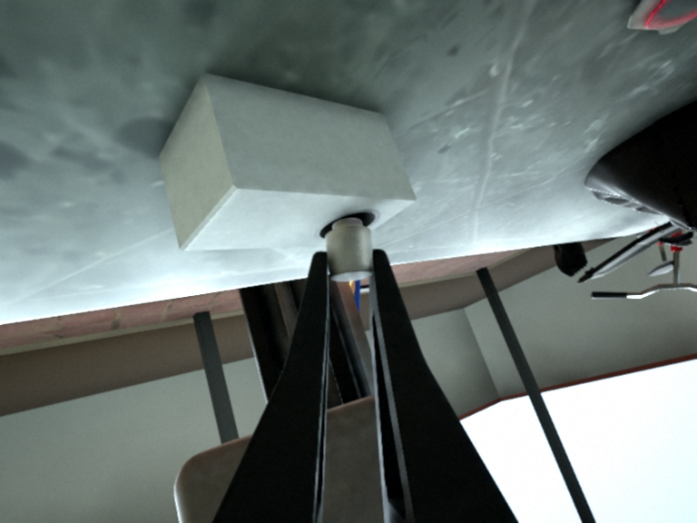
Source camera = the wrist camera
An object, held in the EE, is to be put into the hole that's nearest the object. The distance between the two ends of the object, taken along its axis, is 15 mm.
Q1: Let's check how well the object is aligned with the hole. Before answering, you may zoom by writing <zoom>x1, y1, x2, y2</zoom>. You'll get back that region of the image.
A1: <zoom>270, 160, 400, 290</zoom>
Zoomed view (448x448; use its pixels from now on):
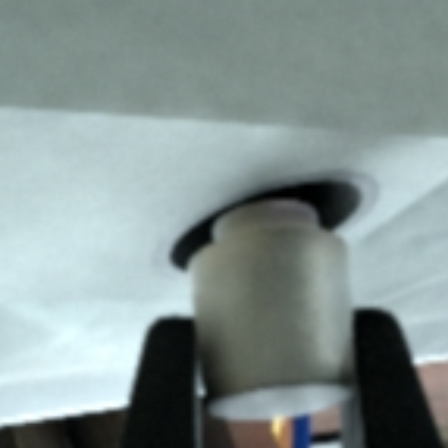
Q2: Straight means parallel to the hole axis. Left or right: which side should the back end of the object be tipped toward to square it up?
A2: Right
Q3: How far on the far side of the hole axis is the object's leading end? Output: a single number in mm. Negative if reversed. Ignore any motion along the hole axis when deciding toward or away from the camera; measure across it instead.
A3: -6.4
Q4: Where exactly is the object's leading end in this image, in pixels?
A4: [264, 216]
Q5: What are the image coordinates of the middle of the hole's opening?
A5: [266, 229]
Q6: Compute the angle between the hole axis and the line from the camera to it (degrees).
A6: 70 degrees
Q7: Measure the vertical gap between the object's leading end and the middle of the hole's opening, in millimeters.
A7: 1.3 mm
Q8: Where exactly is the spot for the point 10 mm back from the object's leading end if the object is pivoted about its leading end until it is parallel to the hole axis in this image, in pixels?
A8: [305, 336]
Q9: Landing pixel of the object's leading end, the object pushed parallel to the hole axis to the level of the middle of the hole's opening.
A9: [259, 201]
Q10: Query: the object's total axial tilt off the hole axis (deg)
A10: 11 degrees
